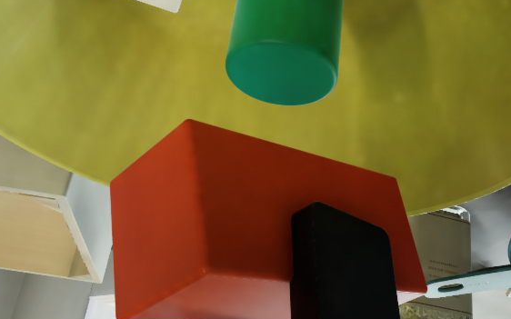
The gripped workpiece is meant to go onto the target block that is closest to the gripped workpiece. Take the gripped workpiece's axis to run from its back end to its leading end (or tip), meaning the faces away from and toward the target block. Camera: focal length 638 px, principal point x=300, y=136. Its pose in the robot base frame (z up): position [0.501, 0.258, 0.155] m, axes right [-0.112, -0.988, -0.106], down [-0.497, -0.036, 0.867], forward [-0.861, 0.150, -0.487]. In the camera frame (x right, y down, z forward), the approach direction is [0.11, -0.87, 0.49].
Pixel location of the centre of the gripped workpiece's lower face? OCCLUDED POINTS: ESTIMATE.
x=263, y=176

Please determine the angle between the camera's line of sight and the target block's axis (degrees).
56°

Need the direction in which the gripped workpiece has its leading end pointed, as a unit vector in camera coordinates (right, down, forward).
[-0.17, -0.86, 0.48]

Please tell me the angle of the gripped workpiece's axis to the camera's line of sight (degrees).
65°

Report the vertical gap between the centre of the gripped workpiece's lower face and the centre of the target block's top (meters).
0.0294 m

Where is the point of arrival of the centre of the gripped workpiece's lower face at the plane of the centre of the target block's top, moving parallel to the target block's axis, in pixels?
x=279, y=68

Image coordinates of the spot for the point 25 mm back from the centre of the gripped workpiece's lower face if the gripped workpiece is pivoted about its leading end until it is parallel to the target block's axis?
x=246, y=287

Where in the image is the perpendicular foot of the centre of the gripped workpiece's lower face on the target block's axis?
x=264, y=183

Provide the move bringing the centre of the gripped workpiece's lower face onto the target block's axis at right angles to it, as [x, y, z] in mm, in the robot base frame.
[-3.6, 0.3, 0.0]

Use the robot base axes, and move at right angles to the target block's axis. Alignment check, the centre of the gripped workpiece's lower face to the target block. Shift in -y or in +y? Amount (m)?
+y, 0.0003 m

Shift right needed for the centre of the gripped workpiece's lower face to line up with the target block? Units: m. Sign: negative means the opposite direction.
0.0006

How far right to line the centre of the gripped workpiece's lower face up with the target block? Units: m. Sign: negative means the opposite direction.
0.0006

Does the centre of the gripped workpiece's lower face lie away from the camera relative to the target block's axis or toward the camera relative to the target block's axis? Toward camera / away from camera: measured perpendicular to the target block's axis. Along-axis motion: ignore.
toward

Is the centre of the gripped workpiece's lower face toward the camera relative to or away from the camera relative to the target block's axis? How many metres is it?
toward, 0.0036 m

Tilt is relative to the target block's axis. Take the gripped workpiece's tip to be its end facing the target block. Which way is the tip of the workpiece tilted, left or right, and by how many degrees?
Left, 16 degrees

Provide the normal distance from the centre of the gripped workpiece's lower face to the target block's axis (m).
0.0036 m
